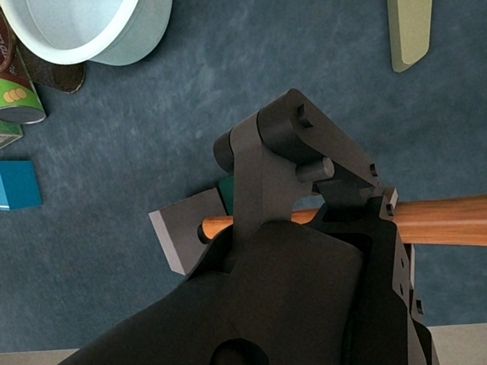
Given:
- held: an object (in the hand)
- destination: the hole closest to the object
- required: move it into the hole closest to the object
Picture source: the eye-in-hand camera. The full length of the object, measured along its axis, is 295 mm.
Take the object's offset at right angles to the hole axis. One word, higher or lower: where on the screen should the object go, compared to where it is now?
lower
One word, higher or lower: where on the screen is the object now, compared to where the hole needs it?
higher
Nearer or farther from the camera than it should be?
nearer
